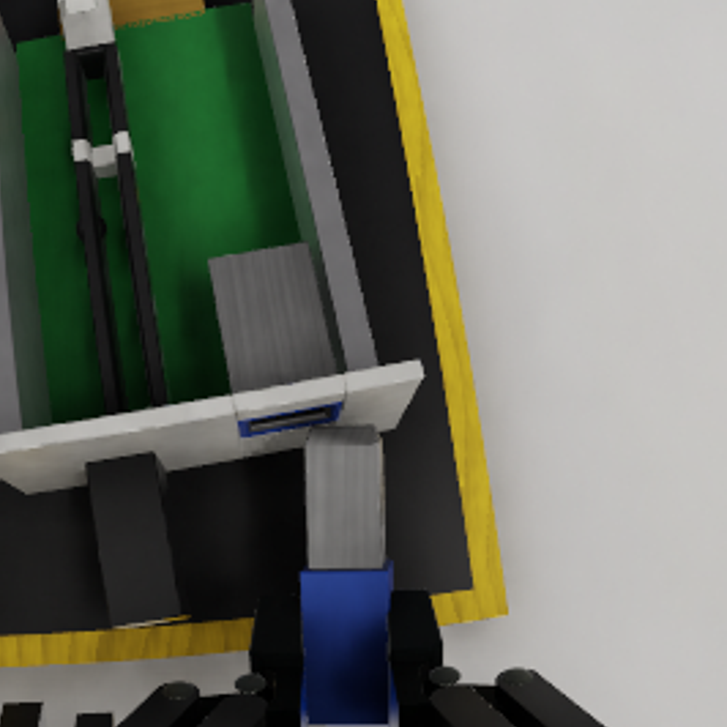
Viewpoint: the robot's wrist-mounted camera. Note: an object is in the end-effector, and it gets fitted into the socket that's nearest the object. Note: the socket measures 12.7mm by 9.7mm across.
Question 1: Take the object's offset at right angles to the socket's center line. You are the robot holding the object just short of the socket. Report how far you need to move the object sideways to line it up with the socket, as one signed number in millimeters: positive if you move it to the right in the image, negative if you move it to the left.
-8 mm
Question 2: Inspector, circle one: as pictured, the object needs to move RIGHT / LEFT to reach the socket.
Left
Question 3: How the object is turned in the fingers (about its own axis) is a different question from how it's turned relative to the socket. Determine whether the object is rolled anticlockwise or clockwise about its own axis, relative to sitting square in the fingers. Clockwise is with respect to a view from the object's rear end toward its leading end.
Anticlockwise
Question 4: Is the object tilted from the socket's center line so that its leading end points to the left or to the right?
Right
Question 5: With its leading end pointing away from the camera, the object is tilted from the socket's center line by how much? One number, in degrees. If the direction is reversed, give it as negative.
-12
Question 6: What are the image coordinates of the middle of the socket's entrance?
(290, 421)
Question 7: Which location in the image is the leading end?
(343, 425)
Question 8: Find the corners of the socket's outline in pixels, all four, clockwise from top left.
(248, 421), (332, 406), (328, 420), (250, 435)
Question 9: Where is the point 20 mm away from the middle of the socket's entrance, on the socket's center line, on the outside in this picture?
(314, 540)
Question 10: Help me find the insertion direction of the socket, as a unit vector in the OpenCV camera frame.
[-0.19, -0.91, 0.36]
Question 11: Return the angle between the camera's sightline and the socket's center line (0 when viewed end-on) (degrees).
78°
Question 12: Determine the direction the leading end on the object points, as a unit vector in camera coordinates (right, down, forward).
[-0.03, -0.99, 0.15]
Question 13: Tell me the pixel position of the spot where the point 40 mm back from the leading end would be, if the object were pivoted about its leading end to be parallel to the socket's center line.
(395, 667)
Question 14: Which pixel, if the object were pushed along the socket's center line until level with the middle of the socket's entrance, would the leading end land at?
(340, 410)
